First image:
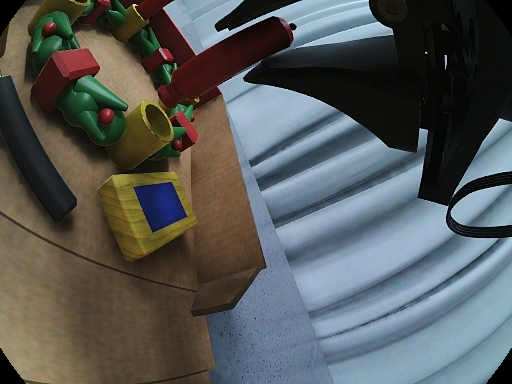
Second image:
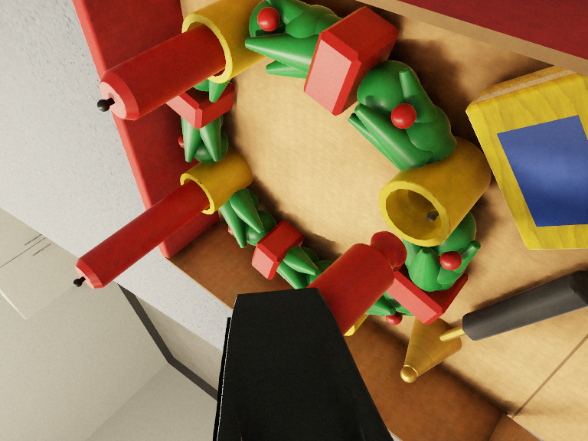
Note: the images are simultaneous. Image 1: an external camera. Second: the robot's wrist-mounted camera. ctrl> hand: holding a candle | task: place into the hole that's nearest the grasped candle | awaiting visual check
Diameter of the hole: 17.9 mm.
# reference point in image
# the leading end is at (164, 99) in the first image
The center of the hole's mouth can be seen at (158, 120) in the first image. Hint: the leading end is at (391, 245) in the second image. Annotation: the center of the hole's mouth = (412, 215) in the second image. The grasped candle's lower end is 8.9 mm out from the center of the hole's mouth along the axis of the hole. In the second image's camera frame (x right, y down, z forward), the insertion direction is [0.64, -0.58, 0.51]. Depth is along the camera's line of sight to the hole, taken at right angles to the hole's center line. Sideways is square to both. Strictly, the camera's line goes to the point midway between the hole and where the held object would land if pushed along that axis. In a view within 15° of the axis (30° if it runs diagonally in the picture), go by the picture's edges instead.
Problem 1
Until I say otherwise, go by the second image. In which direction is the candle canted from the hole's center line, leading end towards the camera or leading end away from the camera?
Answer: towards
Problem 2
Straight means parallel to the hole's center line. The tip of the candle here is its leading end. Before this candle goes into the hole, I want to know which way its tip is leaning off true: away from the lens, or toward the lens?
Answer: Toward the lens
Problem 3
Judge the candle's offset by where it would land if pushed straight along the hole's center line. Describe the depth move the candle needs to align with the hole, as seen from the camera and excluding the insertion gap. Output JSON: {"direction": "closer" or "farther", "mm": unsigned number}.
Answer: {"direction": "closer", "mm": 6.3}
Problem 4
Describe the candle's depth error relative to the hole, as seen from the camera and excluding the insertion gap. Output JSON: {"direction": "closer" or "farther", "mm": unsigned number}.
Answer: {"direction": "farther", "mm": 6.3}
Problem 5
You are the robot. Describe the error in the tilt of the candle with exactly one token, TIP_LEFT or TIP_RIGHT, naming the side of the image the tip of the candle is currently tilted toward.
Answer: TIP_RIGHT
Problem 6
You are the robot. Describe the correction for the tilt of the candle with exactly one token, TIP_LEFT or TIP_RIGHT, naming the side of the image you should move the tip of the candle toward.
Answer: TIP_LEFT
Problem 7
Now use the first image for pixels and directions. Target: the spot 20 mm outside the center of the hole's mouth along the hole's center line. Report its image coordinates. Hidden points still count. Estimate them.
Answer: (193, 96)
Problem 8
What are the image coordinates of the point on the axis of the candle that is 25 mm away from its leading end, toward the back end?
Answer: (212, 66)
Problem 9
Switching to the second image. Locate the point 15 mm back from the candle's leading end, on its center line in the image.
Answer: (360, 276)
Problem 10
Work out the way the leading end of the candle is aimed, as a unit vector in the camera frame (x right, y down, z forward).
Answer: [0.69, -0.55, 0.47]
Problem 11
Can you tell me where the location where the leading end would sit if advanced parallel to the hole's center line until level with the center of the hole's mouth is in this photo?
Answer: (407, 228)
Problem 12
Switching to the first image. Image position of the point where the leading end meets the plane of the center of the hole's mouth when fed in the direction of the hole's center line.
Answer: (150, 110)
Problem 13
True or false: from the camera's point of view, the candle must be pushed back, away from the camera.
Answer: True
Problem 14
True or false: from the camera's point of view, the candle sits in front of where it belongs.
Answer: True
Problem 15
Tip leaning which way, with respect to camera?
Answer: Toward the camera.
